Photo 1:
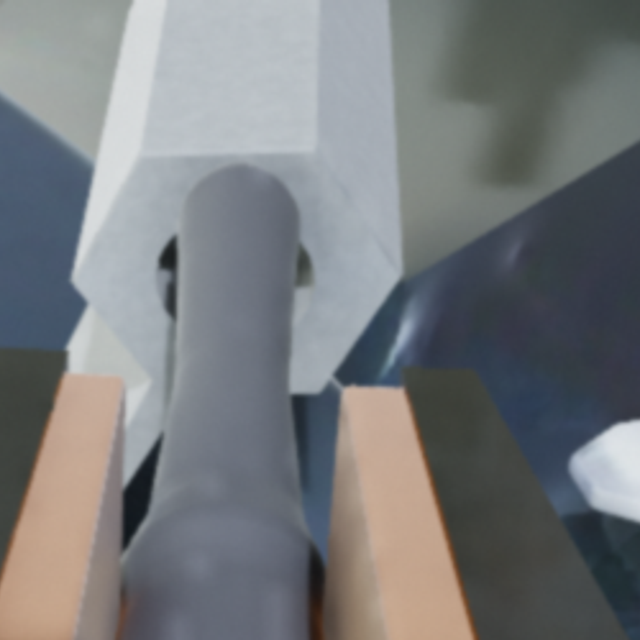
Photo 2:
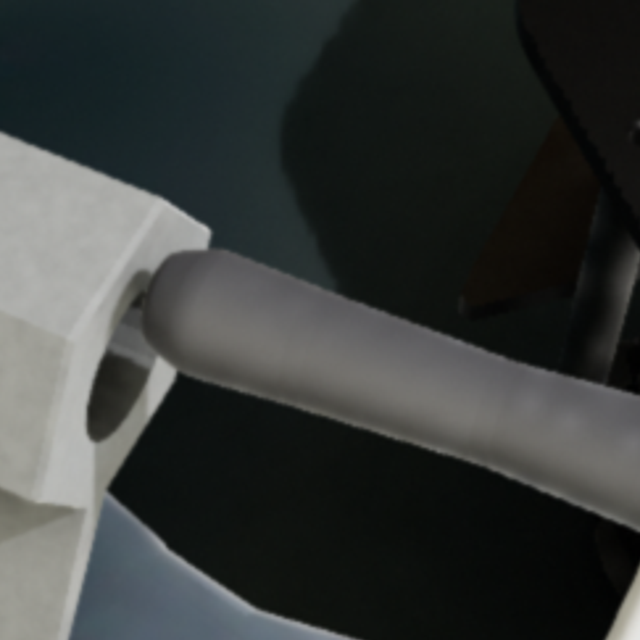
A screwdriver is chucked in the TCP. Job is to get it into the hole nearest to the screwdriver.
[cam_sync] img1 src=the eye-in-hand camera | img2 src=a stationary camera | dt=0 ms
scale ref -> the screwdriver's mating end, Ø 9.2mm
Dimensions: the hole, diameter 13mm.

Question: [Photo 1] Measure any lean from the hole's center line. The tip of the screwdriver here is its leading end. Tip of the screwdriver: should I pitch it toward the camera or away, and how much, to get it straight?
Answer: Toward, 4°
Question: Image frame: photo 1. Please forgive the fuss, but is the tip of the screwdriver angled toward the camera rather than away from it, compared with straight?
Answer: No
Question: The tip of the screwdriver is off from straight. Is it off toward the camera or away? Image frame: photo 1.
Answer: away
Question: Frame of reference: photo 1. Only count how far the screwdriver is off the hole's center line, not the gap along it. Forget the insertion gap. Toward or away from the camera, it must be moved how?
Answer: Away from the camera
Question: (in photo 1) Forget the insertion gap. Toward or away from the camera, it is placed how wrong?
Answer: Too much toward the camera
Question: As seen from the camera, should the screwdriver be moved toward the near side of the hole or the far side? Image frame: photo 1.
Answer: far
